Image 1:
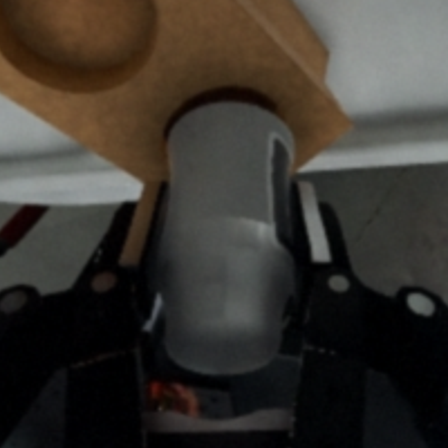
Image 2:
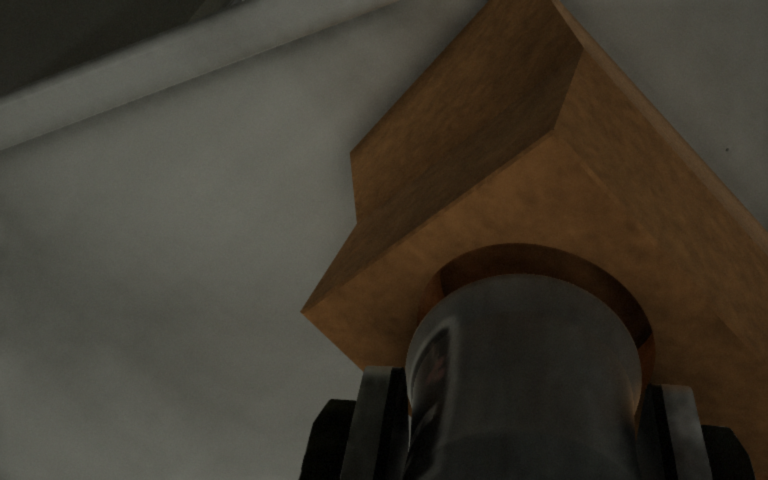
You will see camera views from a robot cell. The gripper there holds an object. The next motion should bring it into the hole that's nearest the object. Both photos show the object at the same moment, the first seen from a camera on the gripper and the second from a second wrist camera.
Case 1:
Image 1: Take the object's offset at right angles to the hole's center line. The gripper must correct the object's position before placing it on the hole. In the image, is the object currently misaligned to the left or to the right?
To the right

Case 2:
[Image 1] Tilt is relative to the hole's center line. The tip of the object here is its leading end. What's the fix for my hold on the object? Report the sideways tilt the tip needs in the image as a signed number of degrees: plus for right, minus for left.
-12.6°

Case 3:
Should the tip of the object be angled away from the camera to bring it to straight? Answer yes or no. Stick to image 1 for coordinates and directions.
yes

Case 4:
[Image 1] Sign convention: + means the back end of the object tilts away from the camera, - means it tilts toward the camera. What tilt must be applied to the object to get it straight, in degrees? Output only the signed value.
-7.3

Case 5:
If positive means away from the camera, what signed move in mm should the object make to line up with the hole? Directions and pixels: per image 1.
+2.1 mm

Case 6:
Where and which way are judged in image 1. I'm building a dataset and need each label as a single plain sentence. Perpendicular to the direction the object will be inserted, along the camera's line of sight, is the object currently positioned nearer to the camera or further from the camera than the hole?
It is positioned nearer to the camera.

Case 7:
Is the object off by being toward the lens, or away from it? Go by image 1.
Toward the lens, 2.1 mm.
